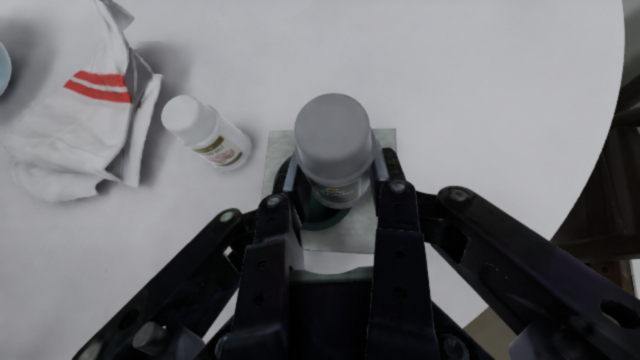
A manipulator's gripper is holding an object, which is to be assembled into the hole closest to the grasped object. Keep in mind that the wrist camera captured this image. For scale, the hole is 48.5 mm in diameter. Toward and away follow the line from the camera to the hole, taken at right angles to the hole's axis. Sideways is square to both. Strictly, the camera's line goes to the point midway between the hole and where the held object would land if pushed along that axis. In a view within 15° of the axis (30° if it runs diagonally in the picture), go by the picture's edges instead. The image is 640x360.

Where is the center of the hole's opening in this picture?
(313, 187)

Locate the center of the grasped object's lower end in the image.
(340, 176)

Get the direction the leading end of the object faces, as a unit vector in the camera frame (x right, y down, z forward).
[0.14, 0.28, 0.95]

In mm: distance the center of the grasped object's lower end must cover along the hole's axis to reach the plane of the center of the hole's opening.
Unclear from this far: roughly 0 to 12 mm. A closer look would help.

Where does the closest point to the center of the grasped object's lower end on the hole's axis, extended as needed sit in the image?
(313, 186)

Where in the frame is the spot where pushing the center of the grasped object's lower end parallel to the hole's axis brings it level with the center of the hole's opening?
(340, 177)
